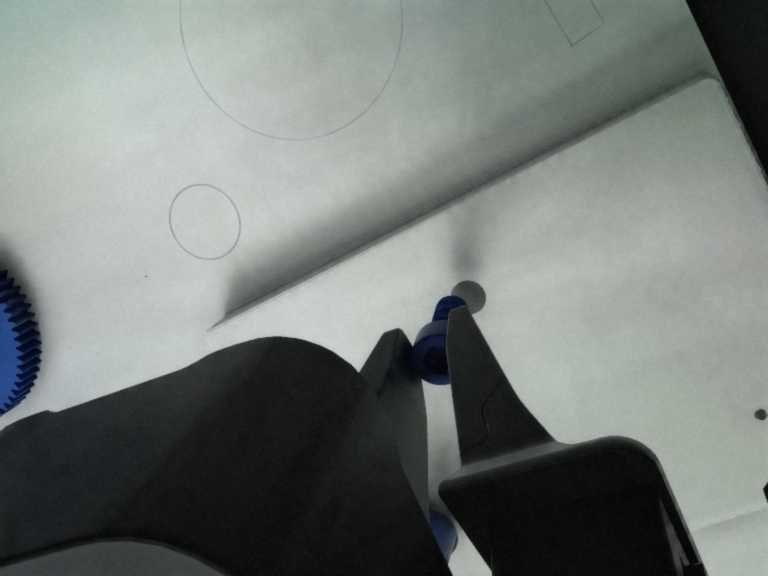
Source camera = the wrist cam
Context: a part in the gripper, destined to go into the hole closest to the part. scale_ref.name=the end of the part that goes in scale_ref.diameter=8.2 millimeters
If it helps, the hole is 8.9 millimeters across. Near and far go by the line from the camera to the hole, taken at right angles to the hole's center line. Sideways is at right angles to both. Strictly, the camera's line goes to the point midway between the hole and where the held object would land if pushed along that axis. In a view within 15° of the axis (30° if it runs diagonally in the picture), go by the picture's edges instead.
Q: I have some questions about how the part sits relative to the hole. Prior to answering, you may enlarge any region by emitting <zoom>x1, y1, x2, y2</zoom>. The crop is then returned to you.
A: <zoom>420, 270, 530, 380</zoom>
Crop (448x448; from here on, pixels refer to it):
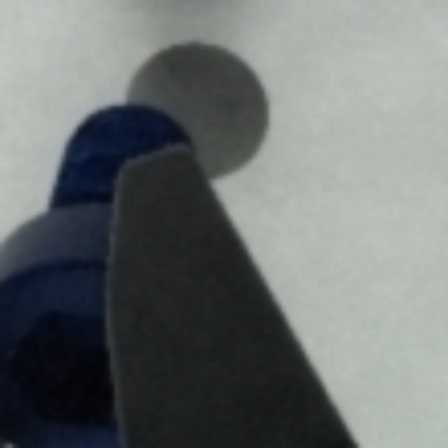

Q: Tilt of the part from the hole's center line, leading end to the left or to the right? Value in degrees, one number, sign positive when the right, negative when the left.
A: -5

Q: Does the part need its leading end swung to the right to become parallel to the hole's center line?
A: yes

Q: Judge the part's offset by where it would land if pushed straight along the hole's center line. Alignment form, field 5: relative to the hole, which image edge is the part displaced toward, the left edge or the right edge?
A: Left edge

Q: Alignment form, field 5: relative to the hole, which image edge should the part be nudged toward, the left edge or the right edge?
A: Right edge

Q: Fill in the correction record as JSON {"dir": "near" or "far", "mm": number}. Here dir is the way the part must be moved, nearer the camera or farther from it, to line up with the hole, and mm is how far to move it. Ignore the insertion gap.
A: {"dir": "near", "mm": 2}

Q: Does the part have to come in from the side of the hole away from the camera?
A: Yes

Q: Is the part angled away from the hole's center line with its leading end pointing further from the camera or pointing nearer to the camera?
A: nearer

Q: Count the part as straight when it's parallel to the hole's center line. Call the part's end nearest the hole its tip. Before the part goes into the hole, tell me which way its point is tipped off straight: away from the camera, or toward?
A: Toward
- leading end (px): (131, 162)
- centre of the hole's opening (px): (196, 111)
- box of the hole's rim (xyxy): [126, 43, 267, 179]
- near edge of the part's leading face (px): (160, 106)
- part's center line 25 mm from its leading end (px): (81, 338)
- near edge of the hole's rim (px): (227, 51)
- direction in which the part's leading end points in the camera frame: [0.18, -0.36, 0.91]
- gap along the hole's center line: 8 mm
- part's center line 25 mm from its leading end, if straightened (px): (55, 304)
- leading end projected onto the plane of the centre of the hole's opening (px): (153, 121)
